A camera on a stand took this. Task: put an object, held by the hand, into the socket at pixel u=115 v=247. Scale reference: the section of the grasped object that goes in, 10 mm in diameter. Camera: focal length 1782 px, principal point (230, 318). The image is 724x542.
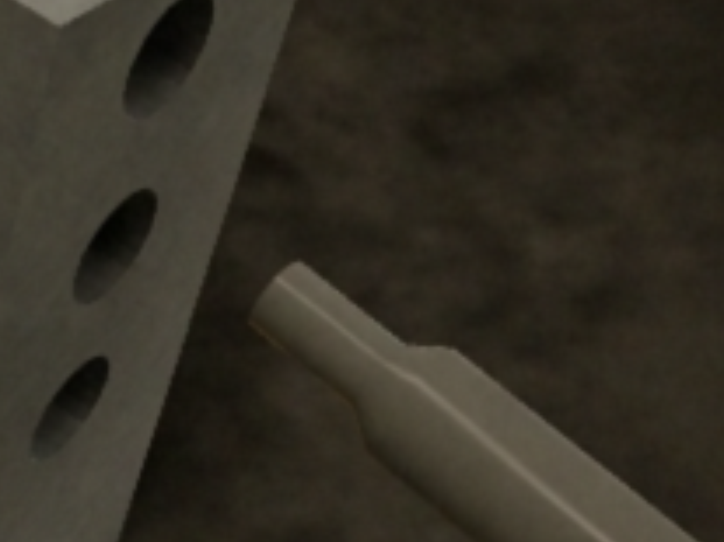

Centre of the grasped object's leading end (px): (275, 293)
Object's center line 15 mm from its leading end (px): (430, 418)
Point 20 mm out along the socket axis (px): (317, 379)
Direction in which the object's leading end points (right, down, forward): [-0.74, -0.61, 0.27]
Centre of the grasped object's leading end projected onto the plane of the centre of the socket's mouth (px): (114, 189)
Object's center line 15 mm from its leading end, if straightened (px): (443, 401)

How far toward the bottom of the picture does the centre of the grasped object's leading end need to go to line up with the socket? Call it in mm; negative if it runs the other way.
+3.8

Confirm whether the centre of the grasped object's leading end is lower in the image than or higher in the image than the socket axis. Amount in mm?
3.8 mm higher

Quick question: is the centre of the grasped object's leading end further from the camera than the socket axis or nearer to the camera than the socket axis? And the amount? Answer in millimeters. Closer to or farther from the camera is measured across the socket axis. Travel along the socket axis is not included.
7.1 mm nearer

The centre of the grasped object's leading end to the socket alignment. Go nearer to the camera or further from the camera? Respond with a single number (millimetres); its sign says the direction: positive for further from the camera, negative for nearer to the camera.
+7.1

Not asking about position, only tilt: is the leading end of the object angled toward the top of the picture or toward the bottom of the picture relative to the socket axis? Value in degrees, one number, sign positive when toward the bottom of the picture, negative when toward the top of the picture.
-6

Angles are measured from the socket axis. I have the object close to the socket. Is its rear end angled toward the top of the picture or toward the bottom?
Bottom
